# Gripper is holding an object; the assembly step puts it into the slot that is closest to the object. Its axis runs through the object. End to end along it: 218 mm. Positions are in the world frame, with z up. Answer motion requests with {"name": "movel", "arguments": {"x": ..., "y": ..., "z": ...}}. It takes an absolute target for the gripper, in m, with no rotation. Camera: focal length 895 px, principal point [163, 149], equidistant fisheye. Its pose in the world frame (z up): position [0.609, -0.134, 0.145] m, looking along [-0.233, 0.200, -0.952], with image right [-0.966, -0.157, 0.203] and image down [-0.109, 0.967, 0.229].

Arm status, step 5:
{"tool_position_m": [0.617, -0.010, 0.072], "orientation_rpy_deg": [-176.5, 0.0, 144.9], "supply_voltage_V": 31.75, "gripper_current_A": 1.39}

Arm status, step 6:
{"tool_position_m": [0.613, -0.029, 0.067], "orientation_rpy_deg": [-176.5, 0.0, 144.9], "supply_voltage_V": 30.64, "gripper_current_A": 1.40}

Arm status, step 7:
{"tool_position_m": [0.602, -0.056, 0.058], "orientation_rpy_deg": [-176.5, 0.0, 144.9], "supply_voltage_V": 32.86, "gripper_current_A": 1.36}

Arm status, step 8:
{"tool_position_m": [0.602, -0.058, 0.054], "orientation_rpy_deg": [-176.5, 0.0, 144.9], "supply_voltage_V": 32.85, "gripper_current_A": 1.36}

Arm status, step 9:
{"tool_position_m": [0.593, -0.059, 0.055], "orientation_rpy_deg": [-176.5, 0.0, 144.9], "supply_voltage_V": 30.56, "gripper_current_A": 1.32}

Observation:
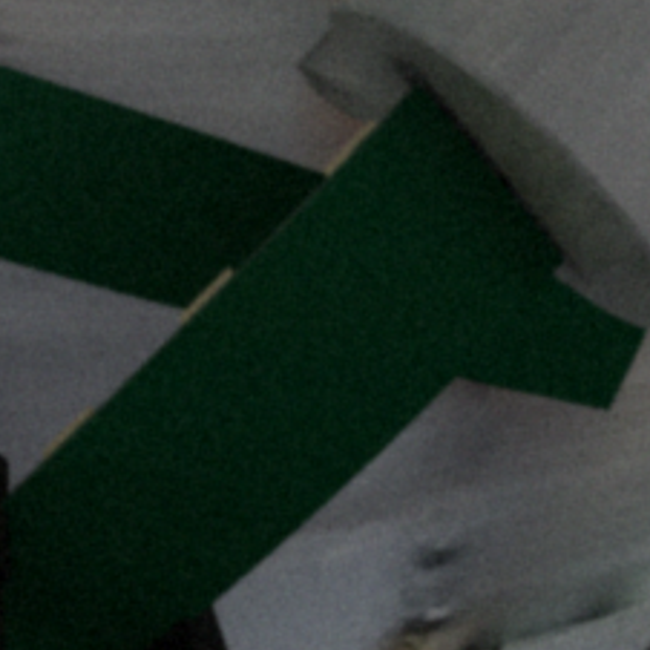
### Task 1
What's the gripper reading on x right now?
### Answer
0.593
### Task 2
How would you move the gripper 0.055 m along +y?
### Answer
{"name": "movel", "arguments": {"x": 0.593, "y": -0.004, "z": 0.055}}
